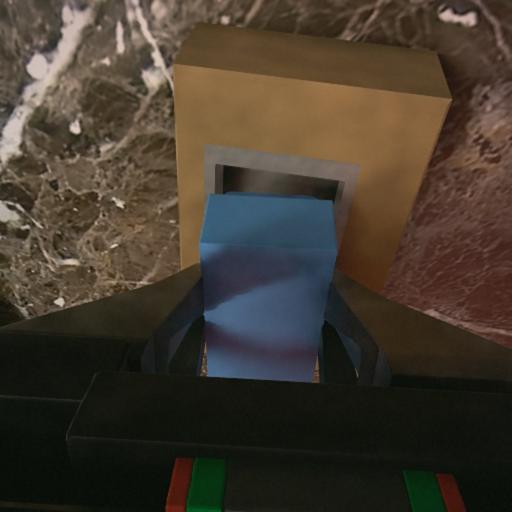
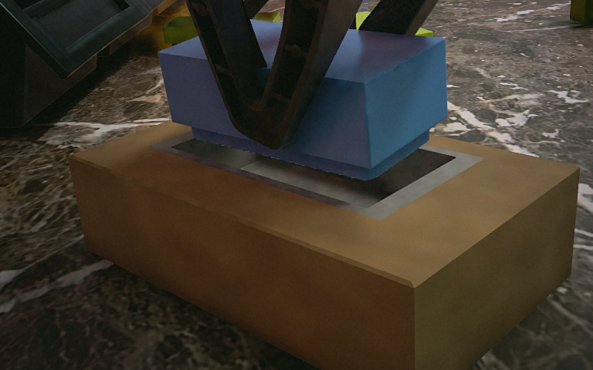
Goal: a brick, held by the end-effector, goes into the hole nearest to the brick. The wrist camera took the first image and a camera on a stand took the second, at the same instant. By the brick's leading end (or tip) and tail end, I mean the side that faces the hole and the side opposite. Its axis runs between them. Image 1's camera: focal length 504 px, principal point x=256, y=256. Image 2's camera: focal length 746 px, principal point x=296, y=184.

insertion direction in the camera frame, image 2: [0.07, 0.92, 0.40]

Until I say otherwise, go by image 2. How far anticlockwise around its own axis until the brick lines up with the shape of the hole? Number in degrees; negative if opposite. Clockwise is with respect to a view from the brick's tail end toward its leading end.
-3

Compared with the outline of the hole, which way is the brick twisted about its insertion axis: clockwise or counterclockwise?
It's twisted counterclockwise.
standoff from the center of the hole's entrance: 3.7 mm
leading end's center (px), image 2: x=305, y=137
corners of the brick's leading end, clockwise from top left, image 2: x=188, y=137, x=256, y=103, x=435, y=137, x=370, y=183
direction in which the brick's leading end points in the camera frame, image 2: [0.12, 0.89, 0.44]
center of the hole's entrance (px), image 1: x=268, y=262

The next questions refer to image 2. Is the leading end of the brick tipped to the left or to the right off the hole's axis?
right

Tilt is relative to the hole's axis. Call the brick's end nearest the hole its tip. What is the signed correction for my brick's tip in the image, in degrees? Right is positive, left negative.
-3°
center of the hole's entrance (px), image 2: x=305, y=151
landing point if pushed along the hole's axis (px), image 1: x=267, y=262

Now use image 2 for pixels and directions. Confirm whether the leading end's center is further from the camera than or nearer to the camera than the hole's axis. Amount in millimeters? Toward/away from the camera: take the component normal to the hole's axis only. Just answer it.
further, 0.2 mm
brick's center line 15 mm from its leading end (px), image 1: x=264, y=309

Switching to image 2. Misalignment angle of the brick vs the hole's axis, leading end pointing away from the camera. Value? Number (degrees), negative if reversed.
3
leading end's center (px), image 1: x=266, y=271
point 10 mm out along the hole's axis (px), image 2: x=303, y=114
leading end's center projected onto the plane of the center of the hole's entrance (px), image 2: x=306, y=151
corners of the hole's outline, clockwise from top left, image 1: x=215, y=163, x=345, y=181, x=308, y=336, x=211, y=322
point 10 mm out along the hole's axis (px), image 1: x=264, y=286
